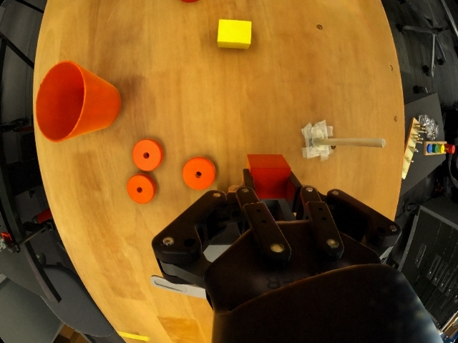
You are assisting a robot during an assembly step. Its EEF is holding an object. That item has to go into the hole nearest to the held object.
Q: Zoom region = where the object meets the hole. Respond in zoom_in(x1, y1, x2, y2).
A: zoom_in(210, 140, 330, 260)
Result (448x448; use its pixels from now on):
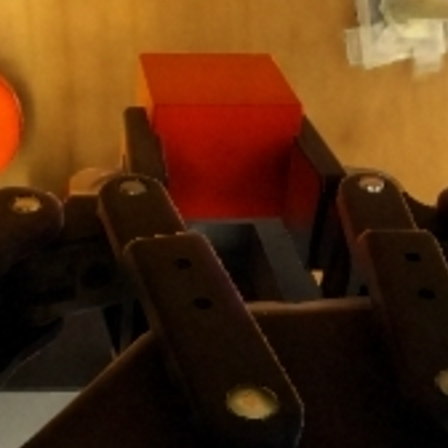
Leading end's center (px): (208, 184)
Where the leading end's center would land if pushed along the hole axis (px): (202, 242)
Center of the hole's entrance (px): (199, 265)
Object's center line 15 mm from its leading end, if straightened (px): (213, 128)
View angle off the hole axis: 53.6°
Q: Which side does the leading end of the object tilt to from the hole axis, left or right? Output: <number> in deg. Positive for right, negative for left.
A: 0.1
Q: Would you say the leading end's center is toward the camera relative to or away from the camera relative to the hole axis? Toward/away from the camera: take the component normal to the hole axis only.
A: Away
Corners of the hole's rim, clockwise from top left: (119, 227), (252, 222), (289, 307), (134, 316)
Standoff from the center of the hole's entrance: 17 mm
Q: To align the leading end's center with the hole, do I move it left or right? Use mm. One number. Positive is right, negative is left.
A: 0
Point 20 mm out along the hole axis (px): (207, 195)
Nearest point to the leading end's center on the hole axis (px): (205, 206)
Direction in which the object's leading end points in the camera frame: [0.01, 0.91, 0.42]
